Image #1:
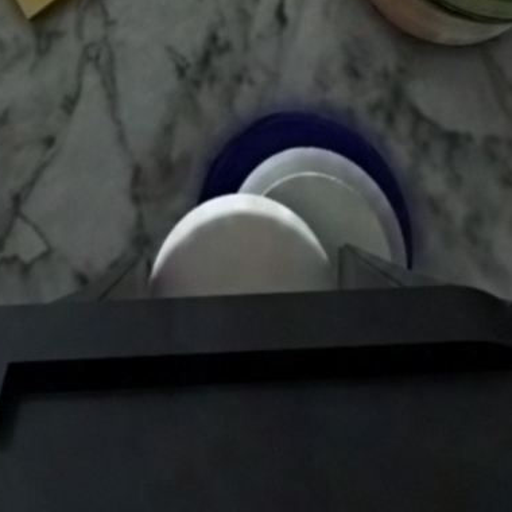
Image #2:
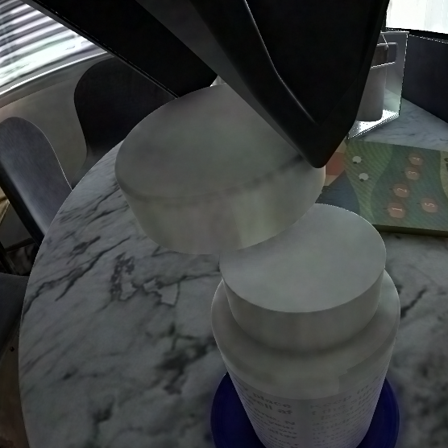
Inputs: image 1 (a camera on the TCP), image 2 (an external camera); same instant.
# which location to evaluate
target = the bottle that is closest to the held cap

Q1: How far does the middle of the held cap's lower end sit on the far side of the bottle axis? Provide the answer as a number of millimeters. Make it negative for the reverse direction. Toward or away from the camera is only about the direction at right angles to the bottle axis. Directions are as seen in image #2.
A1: 11.6
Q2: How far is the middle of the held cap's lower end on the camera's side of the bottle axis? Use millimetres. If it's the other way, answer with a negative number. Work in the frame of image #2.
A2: -11.6
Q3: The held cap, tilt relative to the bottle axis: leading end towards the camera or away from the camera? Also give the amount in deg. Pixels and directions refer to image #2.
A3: 11° away
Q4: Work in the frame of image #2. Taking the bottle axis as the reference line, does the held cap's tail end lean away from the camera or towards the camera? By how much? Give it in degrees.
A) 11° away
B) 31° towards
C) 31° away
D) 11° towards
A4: D
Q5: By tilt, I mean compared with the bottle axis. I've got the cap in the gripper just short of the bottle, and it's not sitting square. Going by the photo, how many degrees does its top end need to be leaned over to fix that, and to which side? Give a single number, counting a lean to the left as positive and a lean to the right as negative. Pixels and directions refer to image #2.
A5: -4°
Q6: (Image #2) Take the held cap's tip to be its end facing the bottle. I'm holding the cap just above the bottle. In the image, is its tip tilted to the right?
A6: Yes
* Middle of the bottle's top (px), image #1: [315, 263]
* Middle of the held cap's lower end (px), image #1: [242, 304]
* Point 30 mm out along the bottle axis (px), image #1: [320, 287]
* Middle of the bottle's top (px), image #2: [302, 247]
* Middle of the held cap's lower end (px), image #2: [227, 178]
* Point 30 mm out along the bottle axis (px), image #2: [298, 127]
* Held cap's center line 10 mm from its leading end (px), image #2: [219, 144]
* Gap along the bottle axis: 14.6 mm
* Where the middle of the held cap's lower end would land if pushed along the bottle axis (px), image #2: [236, 227]
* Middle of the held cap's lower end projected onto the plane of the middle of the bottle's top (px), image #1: [246, 291]
